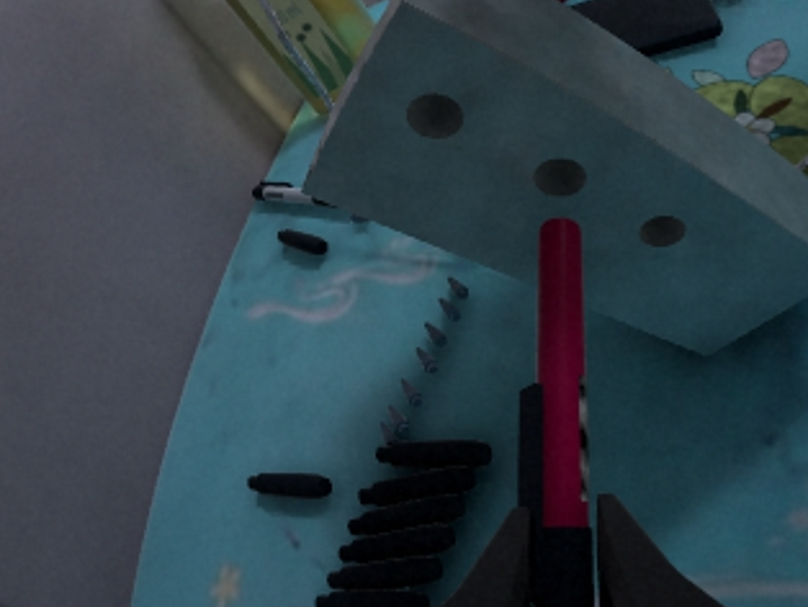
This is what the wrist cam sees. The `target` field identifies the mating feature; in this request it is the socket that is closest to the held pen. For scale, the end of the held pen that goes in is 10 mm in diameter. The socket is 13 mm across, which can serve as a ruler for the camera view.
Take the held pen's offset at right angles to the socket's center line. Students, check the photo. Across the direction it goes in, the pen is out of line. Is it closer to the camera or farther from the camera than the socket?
Farther
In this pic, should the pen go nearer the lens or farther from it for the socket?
Nearer
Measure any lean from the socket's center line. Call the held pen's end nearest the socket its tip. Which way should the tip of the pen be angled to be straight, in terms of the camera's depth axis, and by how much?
Away from the camera, 7.0°
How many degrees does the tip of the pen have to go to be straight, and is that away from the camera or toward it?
7.0°, away from the camera
